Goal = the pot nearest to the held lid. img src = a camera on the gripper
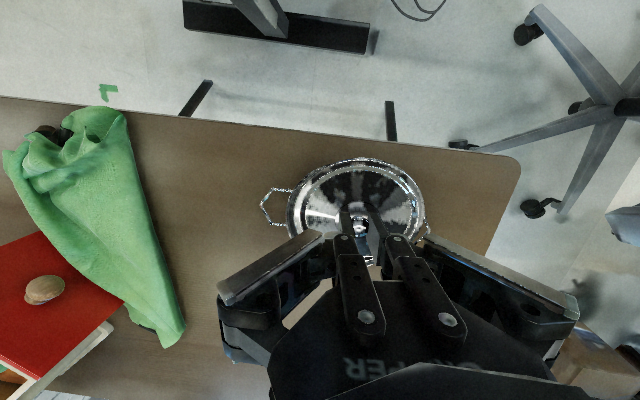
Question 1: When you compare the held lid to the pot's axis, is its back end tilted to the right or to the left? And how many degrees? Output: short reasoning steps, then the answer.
Leading end at [357, 218]
10 mm back along its center line: [358, 225]
If it were straight, that would be at [358, 223]
The difference has a component of 0.3 px to the left
At about 1.37 px/mm, that's 0.3 / 1.37 = 0.2 mm
Its back end leans asin(0.2 / 10) = 1° that way, so its leading end points to the right
So: left, 1 degree
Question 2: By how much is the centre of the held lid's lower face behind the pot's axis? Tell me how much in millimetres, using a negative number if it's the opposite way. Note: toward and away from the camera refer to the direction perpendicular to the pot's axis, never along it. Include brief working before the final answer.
Leading end at [357, 218], pot at [344, 221]
Gap along the axis ≈ 10.0 mm
Pushed straight on, it lands at [356, 212]
Its miss has a component of 7.3 px toward the viewer
Scale that way ≈ 1.1 px/mm
Offset = 7.3 / 1.1 = 6.6 mm
So: -6.6
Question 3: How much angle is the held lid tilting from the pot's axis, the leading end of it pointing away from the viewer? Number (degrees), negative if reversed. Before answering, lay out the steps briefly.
Leading end at [357, 218]
10 mm back along its center line: [358, 225]
If it were straight, that would be at [358, 223]
The difference has a component of 1.9 px away from the viewer
At about 1.21 px/mm, that's 1.9 / 1.21 = 1.6 mm
Its back end leans asin(1.6 / 10) = 9° that way, so its leading end points toward the viewer
So: -9
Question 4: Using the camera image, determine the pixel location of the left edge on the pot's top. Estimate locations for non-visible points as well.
[286, 227]
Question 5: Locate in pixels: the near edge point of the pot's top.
[336, 162]
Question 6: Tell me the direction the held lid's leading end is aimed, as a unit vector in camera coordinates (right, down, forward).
[0.07, -0.51, 0.86]
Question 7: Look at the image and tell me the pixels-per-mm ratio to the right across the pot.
1.2
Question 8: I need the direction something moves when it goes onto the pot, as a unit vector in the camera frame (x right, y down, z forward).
[0.07, -0.36, 0.93]
